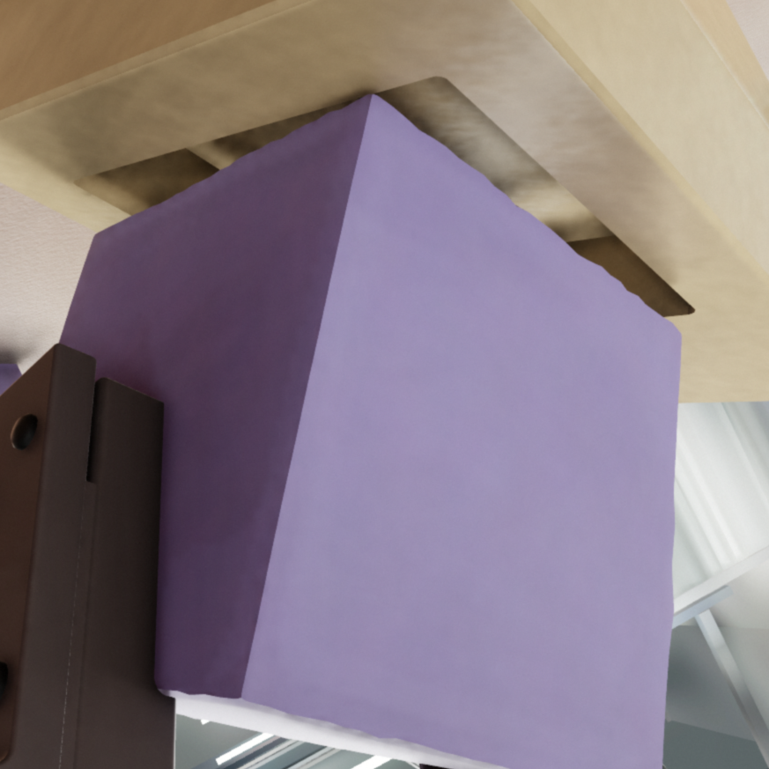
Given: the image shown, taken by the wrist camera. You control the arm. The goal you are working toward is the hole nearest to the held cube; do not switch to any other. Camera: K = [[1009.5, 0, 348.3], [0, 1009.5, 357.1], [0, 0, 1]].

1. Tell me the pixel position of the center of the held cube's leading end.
(383, 279)
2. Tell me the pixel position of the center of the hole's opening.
(389, 249)
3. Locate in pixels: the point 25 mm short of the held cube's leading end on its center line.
(348, 451)
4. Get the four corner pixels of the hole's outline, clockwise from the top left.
(68, 181), (442, 73), (700, 314), (361, 341)
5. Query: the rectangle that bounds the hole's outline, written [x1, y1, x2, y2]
[68, 73, 700, 341]
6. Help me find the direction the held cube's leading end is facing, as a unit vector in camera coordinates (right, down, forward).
[0.19, -0.90, 0.38]
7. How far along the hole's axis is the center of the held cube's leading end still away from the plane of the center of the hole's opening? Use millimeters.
5 mm
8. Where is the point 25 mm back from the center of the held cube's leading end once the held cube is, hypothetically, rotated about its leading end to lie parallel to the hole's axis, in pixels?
(350, 457)
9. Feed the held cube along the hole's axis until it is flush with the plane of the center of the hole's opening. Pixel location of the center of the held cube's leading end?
(388, 247)
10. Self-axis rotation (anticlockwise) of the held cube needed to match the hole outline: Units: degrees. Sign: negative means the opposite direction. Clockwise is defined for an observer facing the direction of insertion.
-8
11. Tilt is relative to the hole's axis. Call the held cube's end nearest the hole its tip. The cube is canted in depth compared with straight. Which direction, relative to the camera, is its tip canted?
Away from the camera
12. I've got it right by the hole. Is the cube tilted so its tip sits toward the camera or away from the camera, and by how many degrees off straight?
Tip away from the camera, 6°
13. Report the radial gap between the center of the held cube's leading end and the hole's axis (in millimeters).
0
